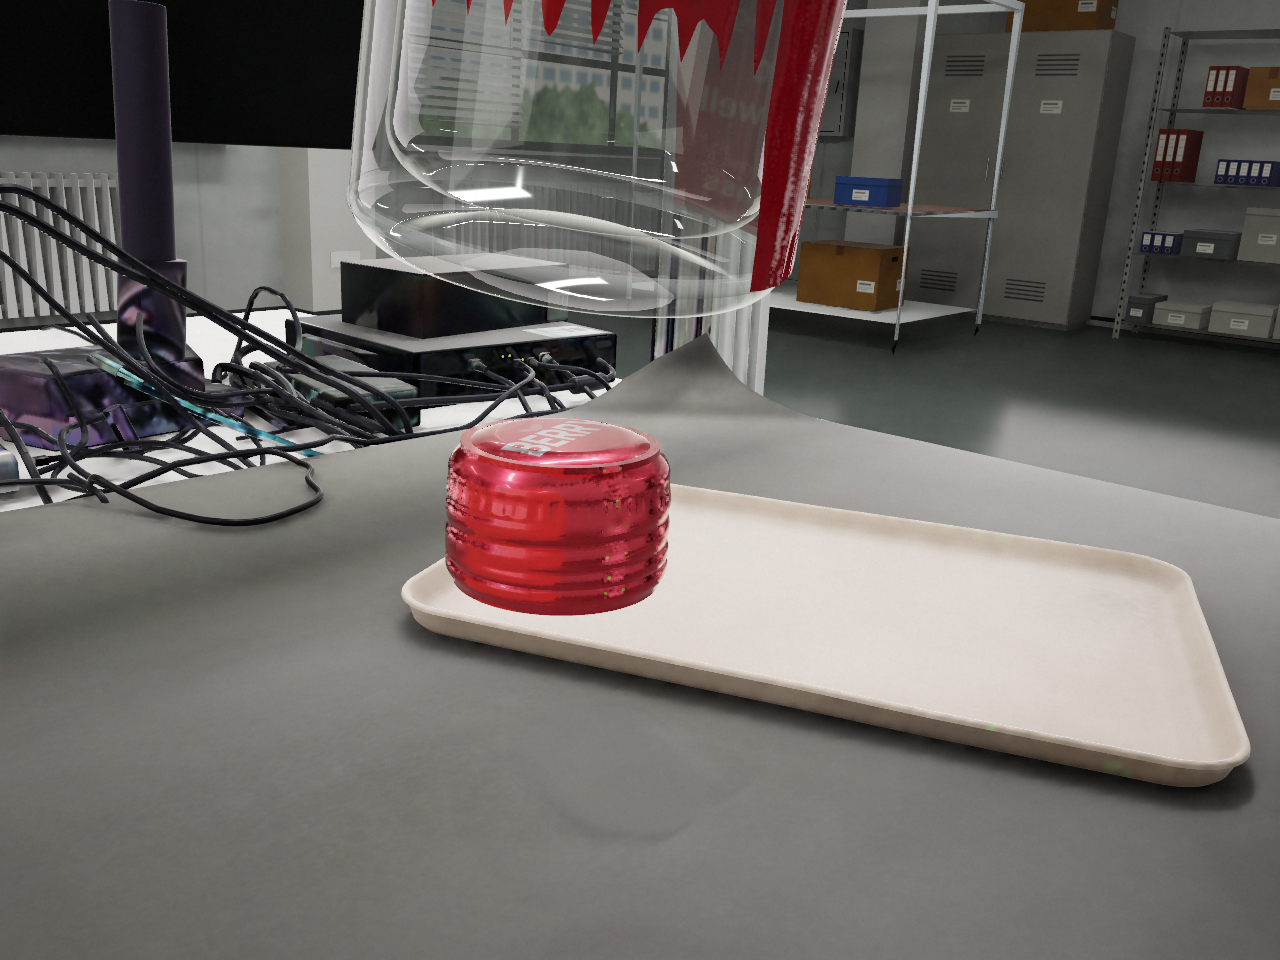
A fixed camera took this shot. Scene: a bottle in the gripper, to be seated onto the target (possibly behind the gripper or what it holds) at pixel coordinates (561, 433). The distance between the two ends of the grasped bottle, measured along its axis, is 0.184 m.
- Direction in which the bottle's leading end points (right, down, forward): [-0.17, 0.89, 0.42]
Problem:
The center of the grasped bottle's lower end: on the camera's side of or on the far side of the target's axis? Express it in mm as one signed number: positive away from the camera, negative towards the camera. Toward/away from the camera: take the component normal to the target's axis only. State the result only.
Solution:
5.0
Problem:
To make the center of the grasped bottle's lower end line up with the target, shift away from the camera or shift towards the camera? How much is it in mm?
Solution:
Towards, 5.0 mm
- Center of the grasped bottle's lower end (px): [568, 258]
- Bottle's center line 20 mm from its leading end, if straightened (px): [573, 87]
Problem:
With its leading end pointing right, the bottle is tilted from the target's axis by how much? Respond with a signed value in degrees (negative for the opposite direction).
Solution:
-6
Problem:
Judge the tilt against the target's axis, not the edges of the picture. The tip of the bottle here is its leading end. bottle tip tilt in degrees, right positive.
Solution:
-6
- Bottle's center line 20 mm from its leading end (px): [592, 90]
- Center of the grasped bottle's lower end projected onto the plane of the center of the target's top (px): [563, 424]
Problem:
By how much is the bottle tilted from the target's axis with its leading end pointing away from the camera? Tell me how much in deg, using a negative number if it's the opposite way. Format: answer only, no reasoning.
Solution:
9
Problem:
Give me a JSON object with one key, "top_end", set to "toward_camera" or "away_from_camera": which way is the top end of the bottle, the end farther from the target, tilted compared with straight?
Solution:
{"top_end": "toward_camera"}
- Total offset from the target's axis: 5.0 mm
